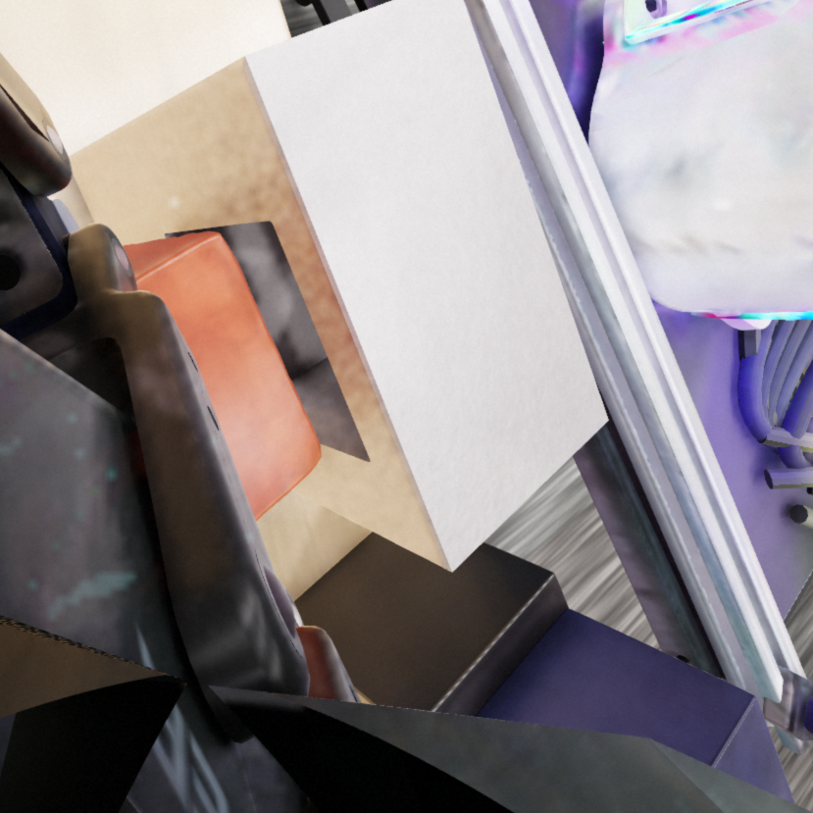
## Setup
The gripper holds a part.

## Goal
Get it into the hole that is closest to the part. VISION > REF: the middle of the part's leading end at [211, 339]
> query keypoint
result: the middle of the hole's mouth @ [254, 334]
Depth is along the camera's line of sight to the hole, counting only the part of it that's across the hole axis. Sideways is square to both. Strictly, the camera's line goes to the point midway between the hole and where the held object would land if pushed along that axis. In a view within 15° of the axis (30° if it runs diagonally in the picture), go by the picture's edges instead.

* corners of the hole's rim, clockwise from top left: [163, 233], [271, 219], [371, 463], [243, 414]
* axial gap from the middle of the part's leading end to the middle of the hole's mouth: 9.4 mm
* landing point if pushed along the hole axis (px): [245, 319]

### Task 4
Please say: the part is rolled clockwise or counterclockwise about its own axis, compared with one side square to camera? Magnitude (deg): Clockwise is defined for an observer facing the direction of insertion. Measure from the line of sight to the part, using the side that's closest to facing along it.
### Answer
19° clockwise

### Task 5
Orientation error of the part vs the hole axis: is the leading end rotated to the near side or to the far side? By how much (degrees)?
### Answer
4° to the far side

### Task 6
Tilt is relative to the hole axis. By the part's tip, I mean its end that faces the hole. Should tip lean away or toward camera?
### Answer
toward

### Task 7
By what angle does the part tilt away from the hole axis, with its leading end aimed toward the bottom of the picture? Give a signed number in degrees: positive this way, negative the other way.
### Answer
-3

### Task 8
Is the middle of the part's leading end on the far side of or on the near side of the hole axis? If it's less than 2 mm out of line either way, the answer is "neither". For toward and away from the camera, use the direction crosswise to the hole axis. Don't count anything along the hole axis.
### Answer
neither
